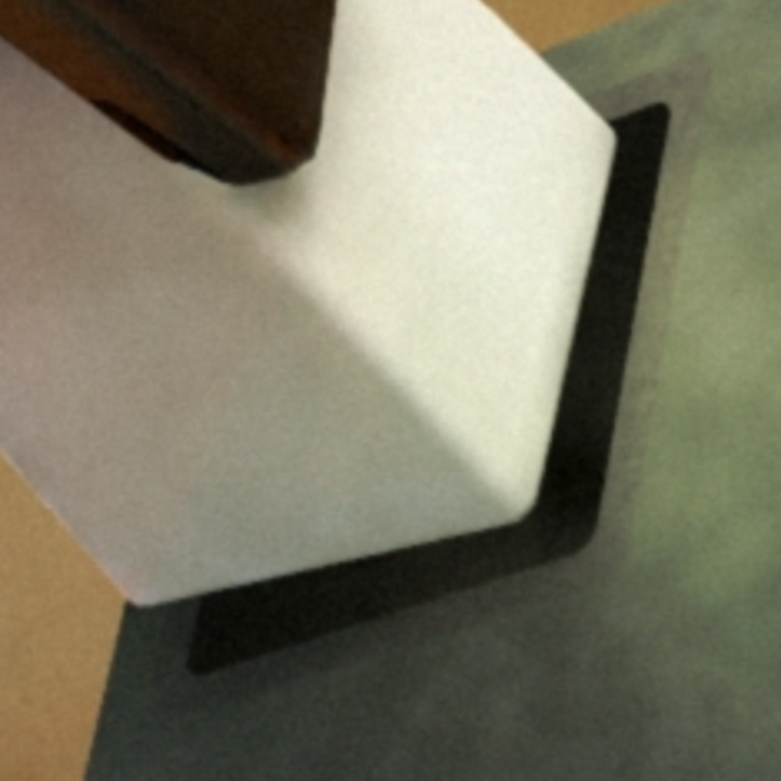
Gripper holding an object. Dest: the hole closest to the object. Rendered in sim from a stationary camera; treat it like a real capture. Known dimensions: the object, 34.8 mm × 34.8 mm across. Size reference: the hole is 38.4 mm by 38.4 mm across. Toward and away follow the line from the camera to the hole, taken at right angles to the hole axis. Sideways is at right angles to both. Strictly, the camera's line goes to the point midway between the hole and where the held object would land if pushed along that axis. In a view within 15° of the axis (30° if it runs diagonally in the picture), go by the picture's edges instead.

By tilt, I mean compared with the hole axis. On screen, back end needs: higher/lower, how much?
Lower, 6.9°

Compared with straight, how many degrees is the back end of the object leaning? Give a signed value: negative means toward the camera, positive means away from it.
-3.3°

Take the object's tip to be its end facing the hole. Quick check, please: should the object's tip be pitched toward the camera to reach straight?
Yes

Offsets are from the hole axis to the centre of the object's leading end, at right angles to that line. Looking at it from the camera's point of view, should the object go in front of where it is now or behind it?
front

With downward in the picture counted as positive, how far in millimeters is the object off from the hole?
+1 mm

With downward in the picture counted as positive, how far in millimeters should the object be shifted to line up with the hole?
-1 mm

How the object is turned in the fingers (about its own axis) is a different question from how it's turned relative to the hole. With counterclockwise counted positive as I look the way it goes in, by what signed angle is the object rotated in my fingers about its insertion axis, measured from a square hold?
2.9°
